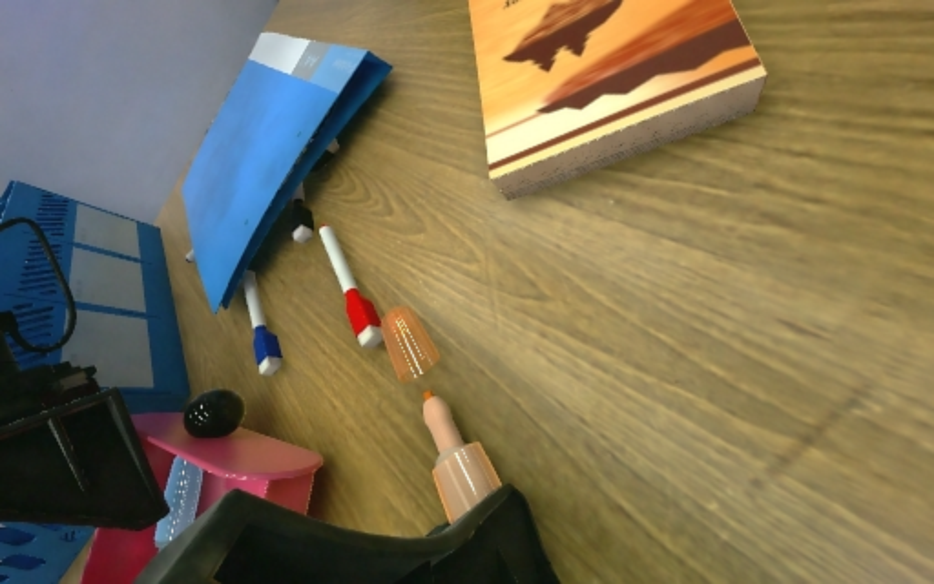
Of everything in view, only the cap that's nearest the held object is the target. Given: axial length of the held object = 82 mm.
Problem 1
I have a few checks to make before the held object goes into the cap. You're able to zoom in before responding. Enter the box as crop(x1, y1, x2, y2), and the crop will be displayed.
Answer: crop(300, 300, 490, 490)
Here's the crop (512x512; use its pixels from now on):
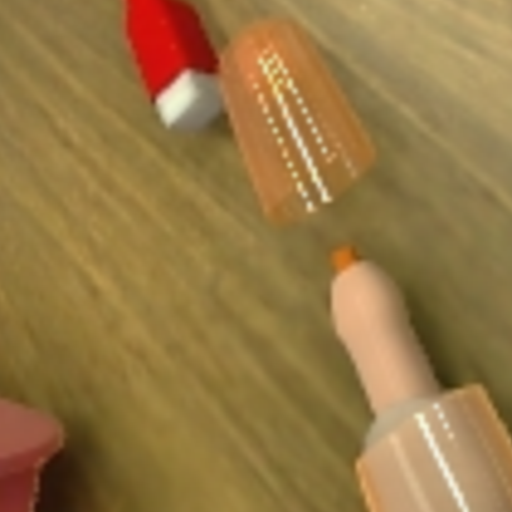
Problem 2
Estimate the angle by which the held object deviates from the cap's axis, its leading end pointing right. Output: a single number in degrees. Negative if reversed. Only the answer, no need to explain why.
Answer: 2
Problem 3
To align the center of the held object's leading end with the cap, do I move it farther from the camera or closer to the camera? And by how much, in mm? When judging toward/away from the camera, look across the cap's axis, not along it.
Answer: Hard to tell from this view: somewhere between 9 mm closer and 2 mm farther. I'd look again from closer, or from another side.
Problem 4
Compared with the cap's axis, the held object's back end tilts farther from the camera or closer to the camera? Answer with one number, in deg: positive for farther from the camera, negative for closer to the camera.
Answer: -2
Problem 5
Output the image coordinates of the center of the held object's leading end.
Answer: (340, 247)
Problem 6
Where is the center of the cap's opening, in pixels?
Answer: (322, 187)
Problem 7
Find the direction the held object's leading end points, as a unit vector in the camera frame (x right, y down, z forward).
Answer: [-0.45, -0.71, 0.54]
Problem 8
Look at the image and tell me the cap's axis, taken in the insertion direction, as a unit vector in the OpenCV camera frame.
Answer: [-0.48, -0.72, 0.50]
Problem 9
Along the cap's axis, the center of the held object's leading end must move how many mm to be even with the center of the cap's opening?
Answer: 11 mm
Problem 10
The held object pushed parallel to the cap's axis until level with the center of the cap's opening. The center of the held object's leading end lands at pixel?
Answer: (316, 196)
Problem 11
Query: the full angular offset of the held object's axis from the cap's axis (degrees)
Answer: 3°
